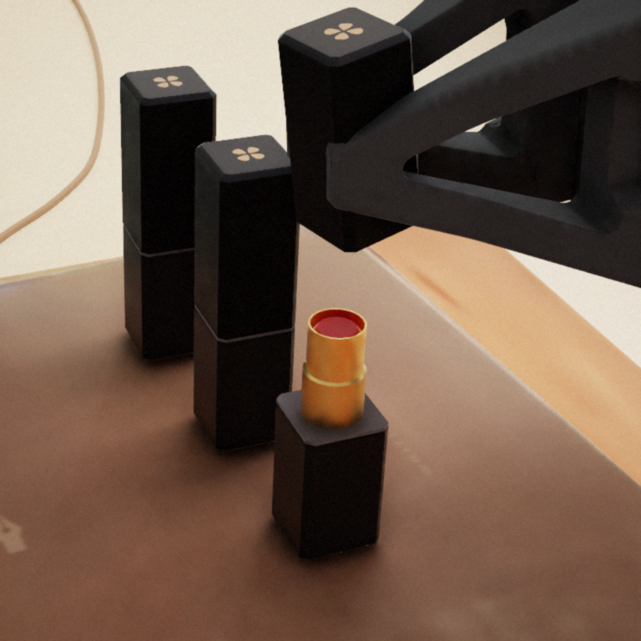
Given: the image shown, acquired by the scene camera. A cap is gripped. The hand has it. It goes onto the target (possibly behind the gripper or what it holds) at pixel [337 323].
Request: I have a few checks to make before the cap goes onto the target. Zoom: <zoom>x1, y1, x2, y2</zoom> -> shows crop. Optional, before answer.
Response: <zoom>200, 30, 580, 410</zoom>
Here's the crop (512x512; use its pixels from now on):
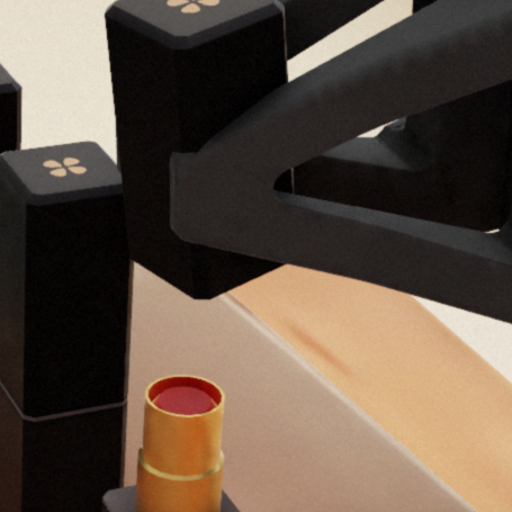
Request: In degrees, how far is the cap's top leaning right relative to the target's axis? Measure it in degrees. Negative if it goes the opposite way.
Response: -7
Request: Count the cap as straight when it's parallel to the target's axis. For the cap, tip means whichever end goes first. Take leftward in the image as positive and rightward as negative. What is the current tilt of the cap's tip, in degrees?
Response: -7°
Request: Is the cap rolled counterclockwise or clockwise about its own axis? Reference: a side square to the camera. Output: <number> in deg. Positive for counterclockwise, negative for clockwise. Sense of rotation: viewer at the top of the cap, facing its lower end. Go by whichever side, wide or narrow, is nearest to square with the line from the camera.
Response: 35
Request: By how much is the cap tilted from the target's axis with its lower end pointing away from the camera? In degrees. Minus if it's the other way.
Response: 3
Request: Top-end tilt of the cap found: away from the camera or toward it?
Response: The top end is tilted 3° toward the camera.
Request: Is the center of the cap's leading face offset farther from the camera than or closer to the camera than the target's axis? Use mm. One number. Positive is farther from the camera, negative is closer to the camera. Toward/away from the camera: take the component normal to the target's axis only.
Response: 4.6
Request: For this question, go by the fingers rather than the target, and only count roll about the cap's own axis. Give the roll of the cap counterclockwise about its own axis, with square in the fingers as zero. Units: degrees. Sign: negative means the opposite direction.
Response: 13
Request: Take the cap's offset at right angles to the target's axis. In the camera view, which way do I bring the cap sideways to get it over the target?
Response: To the left
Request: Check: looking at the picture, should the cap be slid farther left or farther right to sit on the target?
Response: Farther left
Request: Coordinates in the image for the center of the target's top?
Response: (184, 395)
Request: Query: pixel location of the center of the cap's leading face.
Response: (213, 255)
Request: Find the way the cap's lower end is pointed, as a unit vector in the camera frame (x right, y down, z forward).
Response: [0.08, 0.83, 0.56]
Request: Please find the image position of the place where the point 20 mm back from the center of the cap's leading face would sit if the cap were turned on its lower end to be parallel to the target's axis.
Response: (221, 141)
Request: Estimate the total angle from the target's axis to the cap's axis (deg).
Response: 8
